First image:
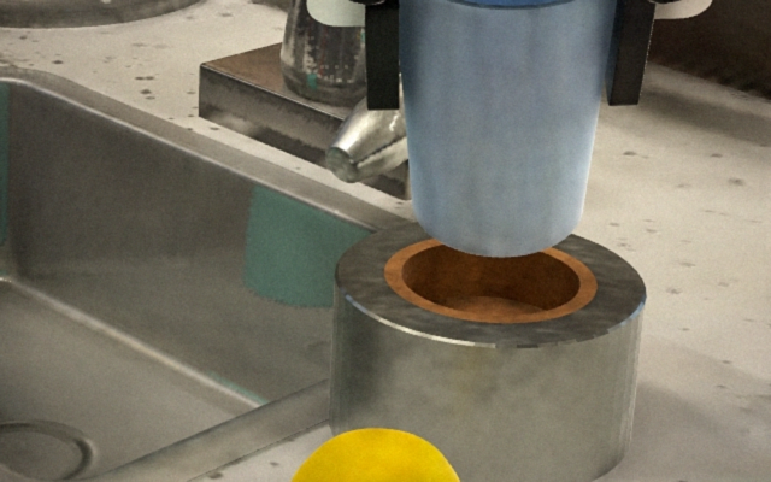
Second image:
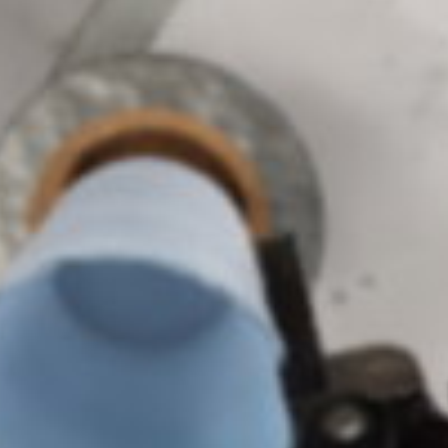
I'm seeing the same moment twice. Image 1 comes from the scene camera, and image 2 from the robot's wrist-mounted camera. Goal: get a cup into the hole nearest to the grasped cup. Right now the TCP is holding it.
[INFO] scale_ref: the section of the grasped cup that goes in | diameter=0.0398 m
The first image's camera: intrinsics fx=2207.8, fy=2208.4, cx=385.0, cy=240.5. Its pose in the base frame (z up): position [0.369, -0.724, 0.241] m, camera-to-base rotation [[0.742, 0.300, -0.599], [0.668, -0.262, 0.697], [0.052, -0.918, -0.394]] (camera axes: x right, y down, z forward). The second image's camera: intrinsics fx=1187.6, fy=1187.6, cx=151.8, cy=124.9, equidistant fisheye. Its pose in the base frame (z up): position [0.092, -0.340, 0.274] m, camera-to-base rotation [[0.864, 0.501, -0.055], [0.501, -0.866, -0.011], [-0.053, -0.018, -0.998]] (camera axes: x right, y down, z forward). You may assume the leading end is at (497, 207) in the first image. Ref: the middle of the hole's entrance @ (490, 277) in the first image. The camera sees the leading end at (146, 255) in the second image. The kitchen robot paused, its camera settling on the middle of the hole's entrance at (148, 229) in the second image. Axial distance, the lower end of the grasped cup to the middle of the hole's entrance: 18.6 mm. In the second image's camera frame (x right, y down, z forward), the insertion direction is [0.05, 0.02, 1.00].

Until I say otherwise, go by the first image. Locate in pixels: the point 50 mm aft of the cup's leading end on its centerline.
(504, 14)

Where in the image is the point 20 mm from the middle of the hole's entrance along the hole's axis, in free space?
(496, 195)

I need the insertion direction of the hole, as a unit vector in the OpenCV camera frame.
[-0.05, 0.92, 0.39]

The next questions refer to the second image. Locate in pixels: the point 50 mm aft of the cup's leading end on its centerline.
(127, 370)

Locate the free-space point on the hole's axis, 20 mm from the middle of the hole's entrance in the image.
(141, 236)

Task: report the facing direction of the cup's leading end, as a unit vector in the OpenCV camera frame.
[0.05, -0.23, 0.97]

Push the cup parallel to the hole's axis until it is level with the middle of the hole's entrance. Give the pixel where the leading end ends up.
(151, 246)

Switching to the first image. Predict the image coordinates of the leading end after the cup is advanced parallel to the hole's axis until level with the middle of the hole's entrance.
(491, 283)

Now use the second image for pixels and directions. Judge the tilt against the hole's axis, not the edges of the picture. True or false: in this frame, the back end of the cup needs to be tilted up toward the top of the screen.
True

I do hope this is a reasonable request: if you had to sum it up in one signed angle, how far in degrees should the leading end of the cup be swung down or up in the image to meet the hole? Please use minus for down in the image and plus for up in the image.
-14°

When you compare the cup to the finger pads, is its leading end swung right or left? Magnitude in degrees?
0 deg

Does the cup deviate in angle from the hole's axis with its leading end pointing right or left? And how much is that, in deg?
0 deg

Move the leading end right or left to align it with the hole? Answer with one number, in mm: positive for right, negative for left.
-0.8

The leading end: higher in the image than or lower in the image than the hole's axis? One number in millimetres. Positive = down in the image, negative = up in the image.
3.6

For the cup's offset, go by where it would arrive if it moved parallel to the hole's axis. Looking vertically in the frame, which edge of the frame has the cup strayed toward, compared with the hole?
The bottom edge

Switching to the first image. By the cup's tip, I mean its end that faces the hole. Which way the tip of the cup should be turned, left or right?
It should be turned to the left.

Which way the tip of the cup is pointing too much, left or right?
It points too much to the right.
